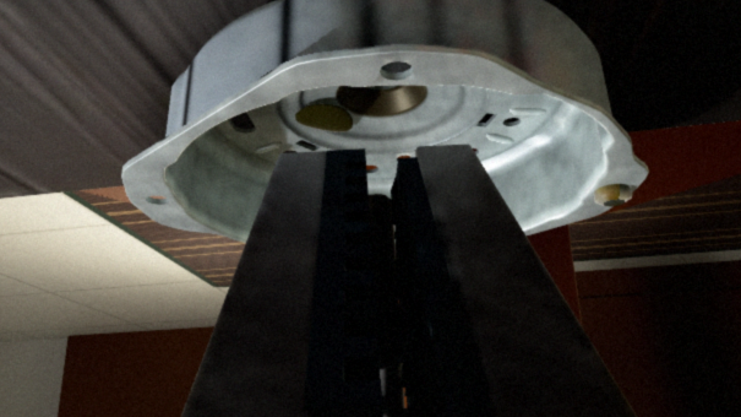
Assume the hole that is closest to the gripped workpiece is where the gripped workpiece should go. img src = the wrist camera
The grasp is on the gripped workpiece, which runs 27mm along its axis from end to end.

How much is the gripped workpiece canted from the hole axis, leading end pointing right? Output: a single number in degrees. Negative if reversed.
-1.0
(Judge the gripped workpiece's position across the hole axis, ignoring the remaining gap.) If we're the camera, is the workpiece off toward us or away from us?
toward us
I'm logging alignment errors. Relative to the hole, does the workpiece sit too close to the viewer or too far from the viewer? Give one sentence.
It sits too close to the viewer.
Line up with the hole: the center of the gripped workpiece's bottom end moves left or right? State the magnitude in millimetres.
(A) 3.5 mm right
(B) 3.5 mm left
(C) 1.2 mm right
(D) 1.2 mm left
A
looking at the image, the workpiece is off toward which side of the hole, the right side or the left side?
the left side
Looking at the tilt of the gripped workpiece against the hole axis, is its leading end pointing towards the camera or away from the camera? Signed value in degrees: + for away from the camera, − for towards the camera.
-5.5
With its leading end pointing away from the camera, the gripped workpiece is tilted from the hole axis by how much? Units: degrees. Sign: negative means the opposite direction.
-5.5
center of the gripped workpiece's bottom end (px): (375, 197)
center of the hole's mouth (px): (396, 70)
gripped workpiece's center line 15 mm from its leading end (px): (381, 321)
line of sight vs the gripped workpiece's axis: 73.5°
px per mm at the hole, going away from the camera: 3.9
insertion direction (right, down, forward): [-0.02, -0.93, 0.36]
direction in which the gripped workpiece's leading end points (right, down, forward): [-0.04, -0.96, 0.27]
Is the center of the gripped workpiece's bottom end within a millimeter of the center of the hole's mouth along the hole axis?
no
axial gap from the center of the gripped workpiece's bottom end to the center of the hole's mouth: 20.8 mm
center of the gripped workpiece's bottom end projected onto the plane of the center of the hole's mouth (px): (370, 51)
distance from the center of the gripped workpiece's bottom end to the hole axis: 6.1 mm
